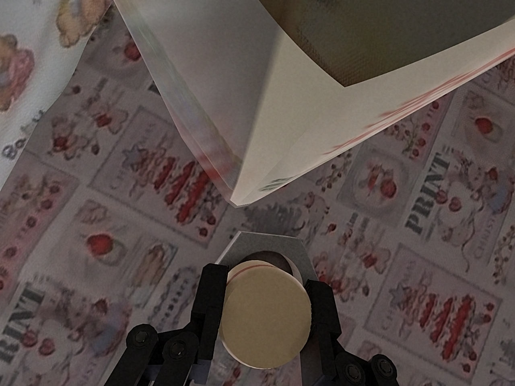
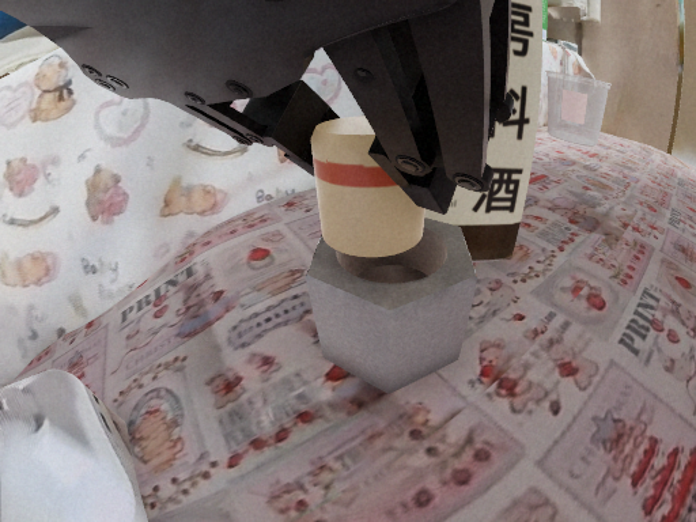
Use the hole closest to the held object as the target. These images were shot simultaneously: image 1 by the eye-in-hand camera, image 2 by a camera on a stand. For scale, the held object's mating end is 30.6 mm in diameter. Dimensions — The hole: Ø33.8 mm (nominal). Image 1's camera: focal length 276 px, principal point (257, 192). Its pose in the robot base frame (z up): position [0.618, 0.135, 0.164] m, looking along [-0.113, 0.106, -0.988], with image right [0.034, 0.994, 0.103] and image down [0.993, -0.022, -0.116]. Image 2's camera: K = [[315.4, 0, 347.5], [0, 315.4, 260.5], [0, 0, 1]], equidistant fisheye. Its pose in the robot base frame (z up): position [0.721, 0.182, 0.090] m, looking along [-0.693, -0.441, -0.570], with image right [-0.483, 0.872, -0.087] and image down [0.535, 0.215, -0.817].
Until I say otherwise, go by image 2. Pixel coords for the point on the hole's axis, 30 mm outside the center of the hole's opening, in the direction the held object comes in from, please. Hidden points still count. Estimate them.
(389, 151)
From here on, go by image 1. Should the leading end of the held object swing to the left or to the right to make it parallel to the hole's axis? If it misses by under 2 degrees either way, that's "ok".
ok
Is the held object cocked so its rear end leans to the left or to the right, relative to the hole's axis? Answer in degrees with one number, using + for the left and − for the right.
-1
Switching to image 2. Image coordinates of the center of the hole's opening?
(391, 248)
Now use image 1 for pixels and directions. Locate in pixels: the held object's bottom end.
(254, 296)
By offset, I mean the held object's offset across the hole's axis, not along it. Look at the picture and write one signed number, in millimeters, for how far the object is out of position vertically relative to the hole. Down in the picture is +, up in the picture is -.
+1.5 mm
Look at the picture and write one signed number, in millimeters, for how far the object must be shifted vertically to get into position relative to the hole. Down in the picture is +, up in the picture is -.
-1.5 mm
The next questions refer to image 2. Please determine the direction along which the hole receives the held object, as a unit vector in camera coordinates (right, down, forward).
[0.09, 0.82, 0.57]
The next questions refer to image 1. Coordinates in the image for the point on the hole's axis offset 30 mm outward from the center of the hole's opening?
(277, 309)
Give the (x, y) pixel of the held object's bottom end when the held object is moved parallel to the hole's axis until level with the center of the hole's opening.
(253, 292)
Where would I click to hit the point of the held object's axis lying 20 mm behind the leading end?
(261, 310)
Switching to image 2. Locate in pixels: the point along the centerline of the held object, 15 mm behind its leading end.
(371, 181)
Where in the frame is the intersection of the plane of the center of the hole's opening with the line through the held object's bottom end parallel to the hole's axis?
(373, 246)
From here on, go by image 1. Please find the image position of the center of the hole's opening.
(265, 289)
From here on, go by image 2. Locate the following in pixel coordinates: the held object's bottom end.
(372, 228)
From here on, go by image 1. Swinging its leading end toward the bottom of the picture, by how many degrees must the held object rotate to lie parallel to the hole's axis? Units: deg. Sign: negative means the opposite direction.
-1
